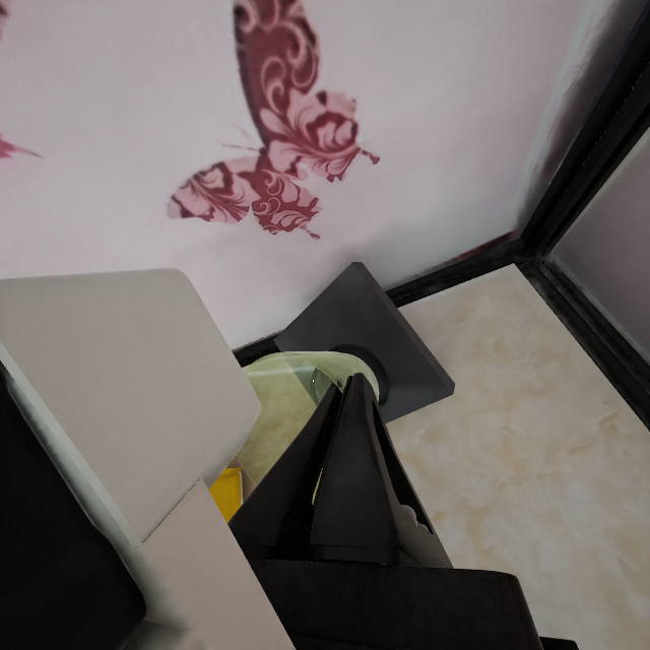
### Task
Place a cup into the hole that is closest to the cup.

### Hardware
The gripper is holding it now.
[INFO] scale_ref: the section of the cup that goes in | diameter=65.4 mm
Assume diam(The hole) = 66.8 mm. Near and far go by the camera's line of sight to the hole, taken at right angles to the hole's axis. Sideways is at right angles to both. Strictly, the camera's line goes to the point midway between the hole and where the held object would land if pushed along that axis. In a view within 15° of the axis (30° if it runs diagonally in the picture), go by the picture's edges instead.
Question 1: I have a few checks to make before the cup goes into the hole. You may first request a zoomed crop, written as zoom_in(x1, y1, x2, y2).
zoom_in(270, 290, 470, 490)
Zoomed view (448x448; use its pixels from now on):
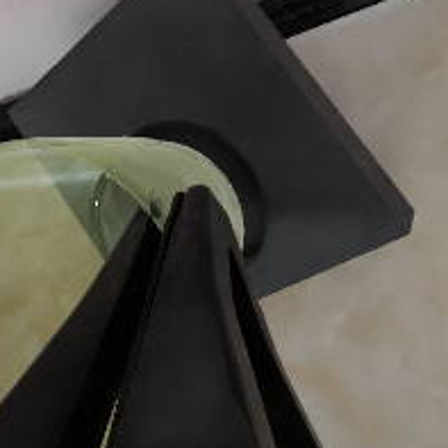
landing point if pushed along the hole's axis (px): [174, 212]
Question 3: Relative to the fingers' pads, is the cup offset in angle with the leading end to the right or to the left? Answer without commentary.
right
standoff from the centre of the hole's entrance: 8.1 mm
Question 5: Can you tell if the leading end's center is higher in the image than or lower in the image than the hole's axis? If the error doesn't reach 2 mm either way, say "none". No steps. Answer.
none
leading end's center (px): [165, 220]
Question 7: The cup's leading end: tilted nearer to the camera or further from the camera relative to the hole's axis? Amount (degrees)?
further, 13°
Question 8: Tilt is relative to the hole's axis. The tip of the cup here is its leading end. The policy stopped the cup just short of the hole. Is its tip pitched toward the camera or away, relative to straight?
Its tip is pitched away from the camera.
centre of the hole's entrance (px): [183, 201]
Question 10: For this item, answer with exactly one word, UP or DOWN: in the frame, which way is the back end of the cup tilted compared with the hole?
UP
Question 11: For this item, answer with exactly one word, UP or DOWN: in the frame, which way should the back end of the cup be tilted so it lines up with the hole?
DOWN
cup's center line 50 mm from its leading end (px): [109, 261]
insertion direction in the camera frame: [0.52, -0.21, 0.82]
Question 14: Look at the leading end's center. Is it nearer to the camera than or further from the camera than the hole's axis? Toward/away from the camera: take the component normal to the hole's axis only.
further
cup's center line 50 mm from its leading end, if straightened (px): [92, 288]
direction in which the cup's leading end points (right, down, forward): [0.42, -0.02, 0.91]
